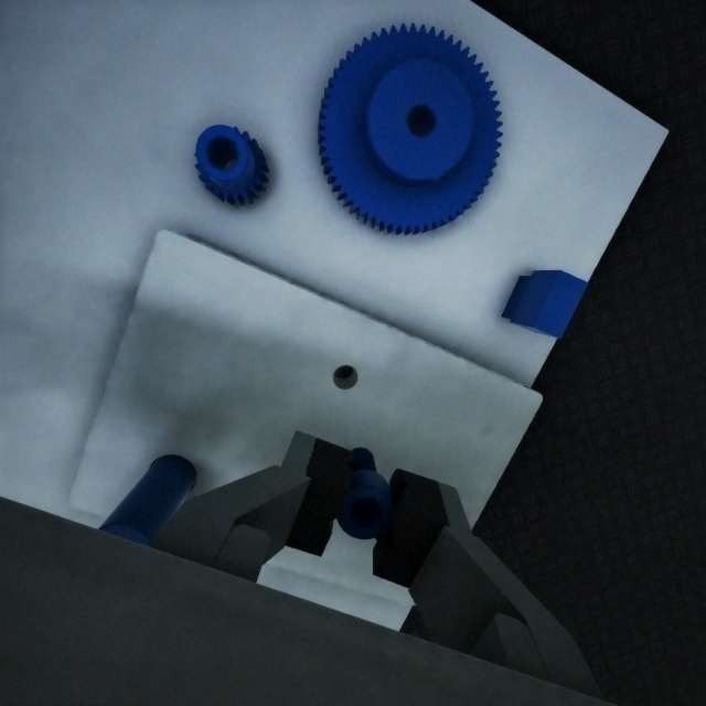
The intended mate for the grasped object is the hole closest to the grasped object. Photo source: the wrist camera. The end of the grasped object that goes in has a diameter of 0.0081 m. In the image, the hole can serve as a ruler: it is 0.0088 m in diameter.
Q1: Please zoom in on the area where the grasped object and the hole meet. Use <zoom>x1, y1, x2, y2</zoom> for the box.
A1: <zoom>230, 320, 500, 590</zoom>
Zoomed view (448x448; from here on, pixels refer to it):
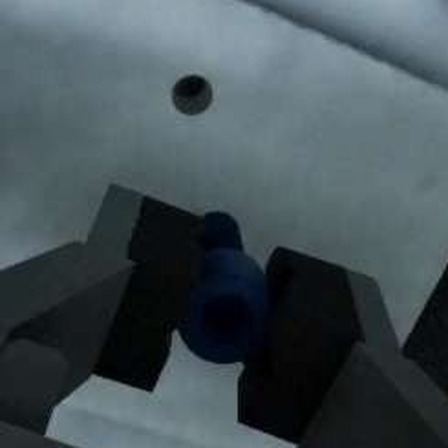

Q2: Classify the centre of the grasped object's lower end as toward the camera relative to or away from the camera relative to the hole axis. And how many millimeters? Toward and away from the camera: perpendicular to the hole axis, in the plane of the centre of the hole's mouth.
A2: 16.1 mm away

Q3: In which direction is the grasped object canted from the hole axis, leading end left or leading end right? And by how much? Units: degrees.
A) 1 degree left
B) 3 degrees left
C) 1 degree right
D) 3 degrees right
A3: D

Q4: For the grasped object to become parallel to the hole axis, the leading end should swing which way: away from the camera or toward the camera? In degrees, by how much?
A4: 7 degrees toward

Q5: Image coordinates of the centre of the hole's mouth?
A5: (192, 95)

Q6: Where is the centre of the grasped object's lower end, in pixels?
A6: (216, 232)

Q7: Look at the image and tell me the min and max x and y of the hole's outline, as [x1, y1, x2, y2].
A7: [172, 75, 212, 114]

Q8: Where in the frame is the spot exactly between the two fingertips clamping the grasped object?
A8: (223, 261)

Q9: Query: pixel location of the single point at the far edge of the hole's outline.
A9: (197, 114)

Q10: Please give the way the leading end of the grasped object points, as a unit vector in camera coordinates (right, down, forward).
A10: [-0.02, -0.11, 0.99]

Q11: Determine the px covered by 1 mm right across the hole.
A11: 4.5

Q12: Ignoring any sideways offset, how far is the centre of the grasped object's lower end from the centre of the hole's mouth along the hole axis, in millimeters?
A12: 30.6 mm

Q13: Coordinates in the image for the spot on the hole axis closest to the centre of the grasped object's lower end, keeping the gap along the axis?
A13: (207, 145)

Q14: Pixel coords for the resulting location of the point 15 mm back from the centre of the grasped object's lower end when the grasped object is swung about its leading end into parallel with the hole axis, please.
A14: (228, 281)
